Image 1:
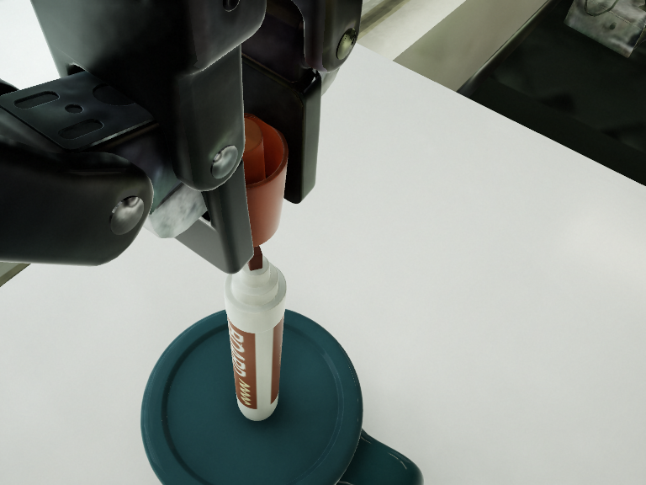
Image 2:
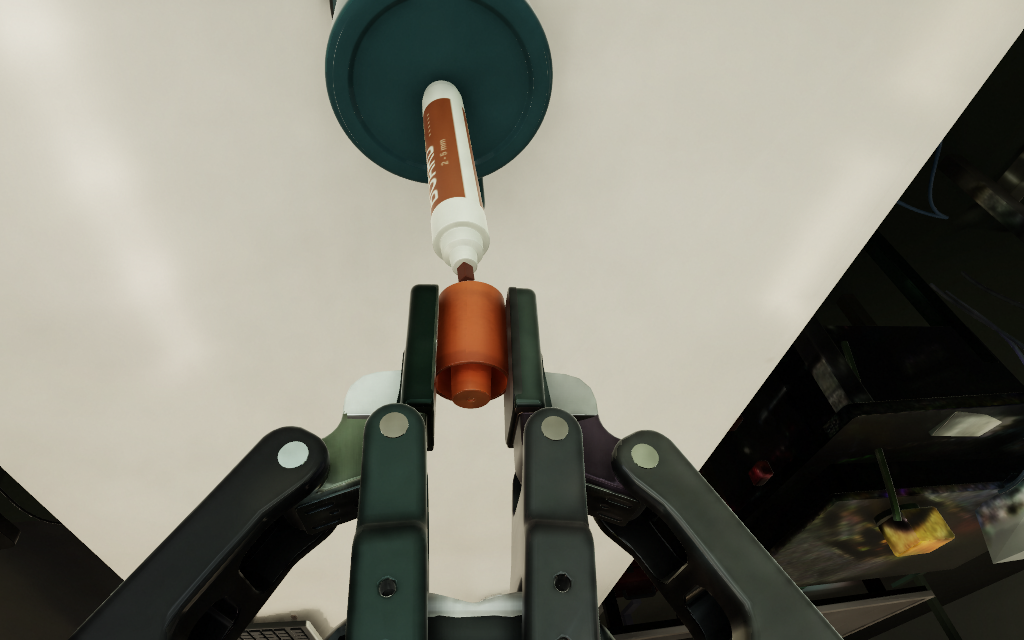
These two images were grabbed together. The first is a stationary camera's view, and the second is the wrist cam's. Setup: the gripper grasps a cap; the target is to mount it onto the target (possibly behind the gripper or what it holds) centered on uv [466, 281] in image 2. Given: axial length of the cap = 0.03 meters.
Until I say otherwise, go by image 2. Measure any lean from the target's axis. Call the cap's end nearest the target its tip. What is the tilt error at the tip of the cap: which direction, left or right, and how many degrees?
Right, 5.9°

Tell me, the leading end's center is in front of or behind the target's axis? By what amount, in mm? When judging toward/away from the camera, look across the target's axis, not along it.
In front, 3.4 mm

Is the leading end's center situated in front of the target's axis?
Yes

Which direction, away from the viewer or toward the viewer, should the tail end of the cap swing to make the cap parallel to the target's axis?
Toward

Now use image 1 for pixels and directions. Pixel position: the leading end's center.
(242, 216)

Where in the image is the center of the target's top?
(254, 251)

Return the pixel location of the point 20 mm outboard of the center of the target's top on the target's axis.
(253, 200)

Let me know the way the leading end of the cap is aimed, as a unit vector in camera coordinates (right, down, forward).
[-0.10, 0.48, 0.87]

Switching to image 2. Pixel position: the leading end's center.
(471, 302)

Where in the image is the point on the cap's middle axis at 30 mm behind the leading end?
(471, 399)

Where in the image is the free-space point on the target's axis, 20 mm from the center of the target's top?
(473, 333)

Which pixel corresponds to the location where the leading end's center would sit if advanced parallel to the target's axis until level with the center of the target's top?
(467, 273)

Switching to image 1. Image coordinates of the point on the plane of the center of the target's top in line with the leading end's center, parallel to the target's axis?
(244, 244)

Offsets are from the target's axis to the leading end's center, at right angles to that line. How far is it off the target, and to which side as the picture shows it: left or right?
2.6 mm to the left

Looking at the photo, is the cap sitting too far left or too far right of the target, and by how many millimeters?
Too far left, 2.6 mm
